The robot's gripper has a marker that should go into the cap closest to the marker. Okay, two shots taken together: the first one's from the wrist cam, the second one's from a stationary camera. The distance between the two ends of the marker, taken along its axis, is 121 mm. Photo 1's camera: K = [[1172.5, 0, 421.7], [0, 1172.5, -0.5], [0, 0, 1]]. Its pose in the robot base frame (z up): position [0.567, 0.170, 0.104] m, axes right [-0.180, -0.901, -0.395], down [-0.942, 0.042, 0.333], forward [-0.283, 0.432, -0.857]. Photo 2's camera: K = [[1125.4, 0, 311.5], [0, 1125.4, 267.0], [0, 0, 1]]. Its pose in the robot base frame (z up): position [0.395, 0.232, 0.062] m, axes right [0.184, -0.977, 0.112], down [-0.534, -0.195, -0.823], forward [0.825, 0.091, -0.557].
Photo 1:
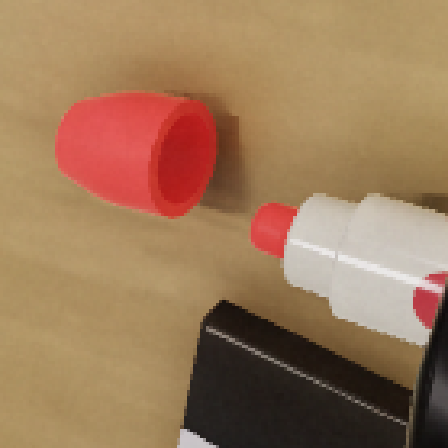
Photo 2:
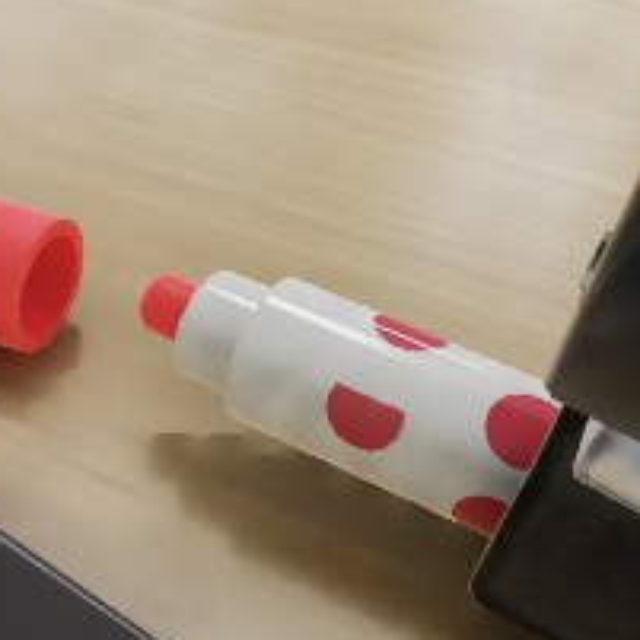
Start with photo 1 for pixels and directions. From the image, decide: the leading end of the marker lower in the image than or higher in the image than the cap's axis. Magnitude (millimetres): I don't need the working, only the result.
Lower, 6.8 mm

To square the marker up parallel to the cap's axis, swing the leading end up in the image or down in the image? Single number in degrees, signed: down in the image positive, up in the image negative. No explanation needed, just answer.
5

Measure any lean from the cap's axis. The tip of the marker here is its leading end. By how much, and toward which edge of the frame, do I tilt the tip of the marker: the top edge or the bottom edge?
5° toward the bottom edge

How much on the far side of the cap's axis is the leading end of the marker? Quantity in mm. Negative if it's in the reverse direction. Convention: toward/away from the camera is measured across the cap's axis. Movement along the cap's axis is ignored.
-3.0

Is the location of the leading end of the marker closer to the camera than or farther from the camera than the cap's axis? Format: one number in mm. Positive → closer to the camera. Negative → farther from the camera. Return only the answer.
3.0

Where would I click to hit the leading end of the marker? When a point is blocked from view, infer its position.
(257, 223)

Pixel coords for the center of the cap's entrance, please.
(184, 158)

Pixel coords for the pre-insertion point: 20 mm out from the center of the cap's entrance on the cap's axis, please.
(304, 182)

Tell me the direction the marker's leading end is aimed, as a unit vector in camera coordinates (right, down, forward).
[-0.92, -0.22, 0.31]

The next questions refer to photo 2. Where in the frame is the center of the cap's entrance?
(49, 286)

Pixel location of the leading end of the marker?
(149, 297)

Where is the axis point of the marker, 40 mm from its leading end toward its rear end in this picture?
(470, 438)

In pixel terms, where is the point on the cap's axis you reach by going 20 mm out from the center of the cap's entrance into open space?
(195, 333)

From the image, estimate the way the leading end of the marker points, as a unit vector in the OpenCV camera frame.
[-0.88, -0.36, 0.31]

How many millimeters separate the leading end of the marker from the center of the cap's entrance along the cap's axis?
15.7 mm

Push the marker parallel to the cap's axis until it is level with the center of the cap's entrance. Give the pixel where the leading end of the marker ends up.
(30, 259)

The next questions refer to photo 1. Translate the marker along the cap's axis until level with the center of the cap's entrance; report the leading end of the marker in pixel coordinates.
(162, 202)

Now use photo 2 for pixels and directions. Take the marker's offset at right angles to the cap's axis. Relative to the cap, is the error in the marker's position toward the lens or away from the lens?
Toward the lens

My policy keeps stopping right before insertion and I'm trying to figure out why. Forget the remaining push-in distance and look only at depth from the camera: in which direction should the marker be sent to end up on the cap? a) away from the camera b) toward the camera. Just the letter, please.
a
